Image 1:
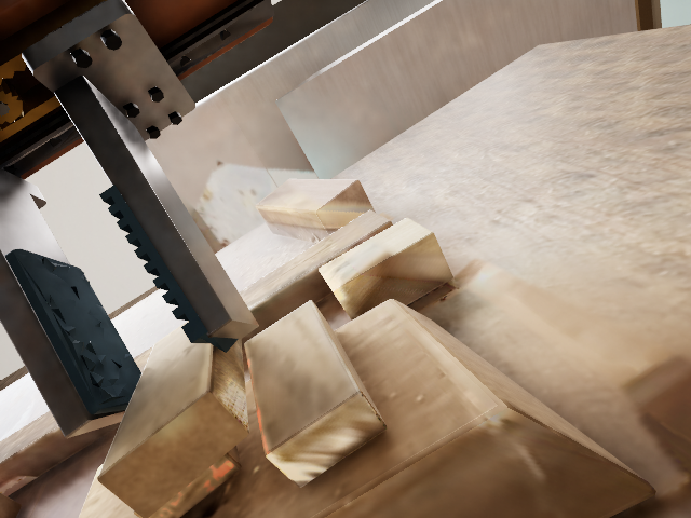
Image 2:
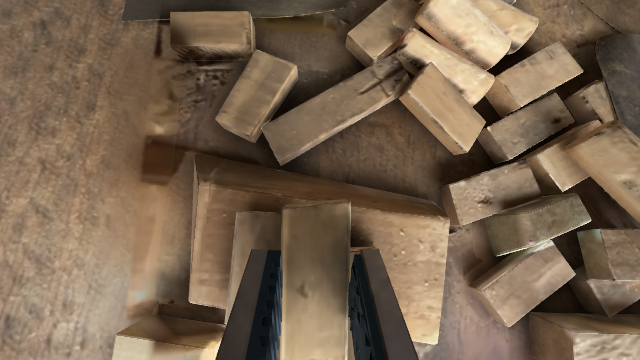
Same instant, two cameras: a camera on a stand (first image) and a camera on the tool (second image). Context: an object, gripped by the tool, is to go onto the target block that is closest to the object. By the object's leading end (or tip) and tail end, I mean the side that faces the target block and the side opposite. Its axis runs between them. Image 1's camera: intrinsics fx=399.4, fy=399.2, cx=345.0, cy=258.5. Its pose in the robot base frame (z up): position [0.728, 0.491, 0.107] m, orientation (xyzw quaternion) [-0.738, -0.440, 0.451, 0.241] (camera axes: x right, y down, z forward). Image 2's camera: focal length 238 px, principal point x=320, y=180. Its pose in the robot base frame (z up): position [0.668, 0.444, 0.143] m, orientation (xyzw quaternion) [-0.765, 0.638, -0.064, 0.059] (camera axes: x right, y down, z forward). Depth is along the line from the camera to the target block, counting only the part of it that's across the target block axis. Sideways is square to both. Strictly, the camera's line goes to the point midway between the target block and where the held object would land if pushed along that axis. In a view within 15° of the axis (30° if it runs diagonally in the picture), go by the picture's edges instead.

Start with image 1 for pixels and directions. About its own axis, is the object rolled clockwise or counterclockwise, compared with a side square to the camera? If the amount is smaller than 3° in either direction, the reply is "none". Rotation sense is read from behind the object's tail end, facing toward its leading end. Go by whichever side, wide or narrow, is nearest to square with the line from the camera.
Clockwise
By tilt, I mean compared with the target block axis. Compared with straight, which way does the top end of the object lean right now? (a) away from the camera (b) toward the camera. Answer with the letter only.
a
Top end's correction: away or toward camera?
toward
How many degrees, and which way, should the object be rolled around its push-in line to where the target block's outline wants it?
2° clockwise.
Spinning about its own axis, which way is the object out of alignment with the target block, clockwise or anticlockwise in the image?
It's out anticlockwise.
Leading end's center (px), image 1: x=207, y=400
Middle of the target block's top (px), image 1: x=291, y=362
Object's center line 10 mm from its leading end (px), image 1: x=180, y=371
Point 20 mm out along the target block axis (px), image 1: x=247, y=308
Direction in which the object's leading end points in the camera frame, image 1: [0.52, 0.79, 0.34]
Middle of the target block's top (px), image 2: x=260, y=267
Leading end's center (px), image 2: x=314, y=269
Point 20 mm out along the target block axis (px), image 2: x=246, y=279
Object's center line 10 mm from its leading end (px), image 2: x=314, y=280
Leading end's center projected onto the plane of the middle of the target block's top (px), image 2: x=314, y=266
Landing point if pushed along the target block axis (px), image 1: x=221, y=413
